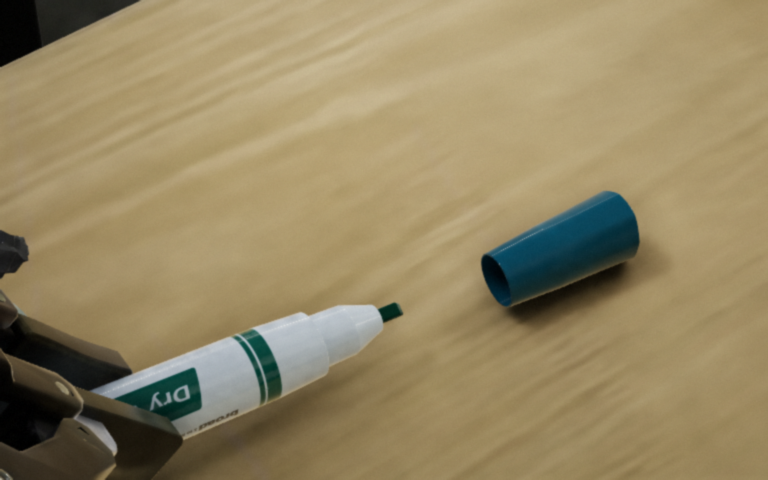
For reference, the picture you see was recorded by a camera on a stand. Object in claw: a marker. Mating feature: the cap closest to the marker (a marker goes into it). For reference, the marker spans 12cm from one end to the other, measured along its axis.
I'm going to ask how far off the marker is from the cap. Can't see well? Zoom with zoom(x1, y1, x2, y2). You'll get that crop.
zoom(300, 140, 550, 390)
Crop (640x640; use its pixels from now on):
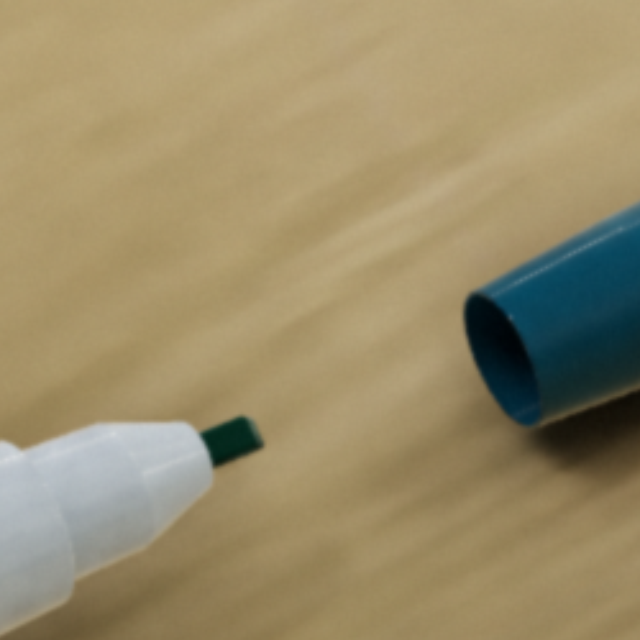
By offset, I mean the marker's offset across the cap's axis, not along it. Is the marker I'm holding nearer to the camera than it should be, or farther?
It's nearer than it should be.
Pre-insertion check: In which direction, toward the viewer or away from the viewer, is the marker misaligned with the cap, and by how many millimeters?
Toward the viewer, 3 mm
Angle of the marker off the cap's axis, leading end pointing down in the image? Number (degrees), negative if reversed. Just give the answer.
2
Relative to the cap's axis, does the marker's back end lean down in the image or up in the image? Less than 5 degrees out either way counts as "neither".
neither
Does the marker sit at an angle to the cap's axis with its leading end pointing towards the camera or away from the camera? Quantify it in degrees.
3 degrees away
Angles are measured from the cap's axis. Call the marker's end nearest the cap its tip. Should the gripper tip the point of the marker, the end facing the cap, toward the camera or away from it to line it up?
Toward the camera
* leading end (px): x=264, y=428
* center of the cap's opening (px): x=502, y=359
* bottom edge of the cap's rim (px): x=532, y=424
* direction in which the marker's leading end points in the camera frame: [0.86, -0.34, 0.39]
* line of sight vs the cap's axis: 69 degrees
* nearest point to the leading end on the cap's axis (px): x=270, y=467
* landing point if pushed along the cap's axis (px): x=497, y=321
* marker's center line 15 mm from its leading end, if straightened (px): x=120, y=494
